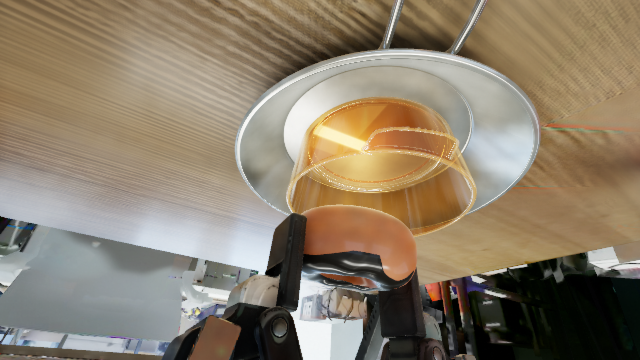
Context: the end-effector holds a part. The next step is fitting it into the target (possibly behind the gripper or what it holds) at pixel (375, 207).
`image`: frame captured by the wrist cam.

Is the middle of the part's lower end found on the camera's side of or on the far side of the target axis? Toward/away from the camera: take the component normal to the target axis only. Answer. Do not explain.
far side

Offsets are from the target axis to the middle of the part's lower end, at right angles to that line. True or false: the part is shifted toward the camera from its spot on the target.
False

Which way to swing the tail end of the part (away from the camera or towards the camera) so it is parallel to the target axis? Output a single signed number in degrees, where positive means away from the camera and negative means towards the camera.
-6

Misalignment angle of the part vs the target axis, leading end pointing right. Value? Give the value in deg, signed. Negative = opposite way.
4

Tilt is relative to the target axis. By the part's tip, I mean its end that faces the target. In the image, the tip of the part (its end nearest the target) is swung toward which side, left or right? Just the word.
right

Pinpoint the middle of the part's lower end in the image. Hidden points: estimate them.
(350, 221)

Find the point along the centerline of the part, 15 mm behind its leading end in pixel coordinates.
(348, 252)

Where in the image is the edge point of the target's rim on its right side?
(468, 207)

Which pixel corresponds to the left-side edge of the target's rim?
(291, 207)

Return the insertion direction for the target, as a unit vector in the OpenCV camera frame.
[0.07, -0.83, 0.55]

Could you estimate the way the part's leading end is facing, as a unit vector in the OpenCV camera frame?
[0.12, -0.89, 0.44]

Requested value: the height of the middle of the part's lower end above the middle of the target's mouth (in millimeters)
5 mm

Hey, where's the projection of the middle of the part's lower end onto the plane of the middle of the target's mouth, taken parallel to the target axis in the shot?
(350, 211)

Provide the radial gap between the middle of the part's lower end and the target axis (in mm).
13 mm
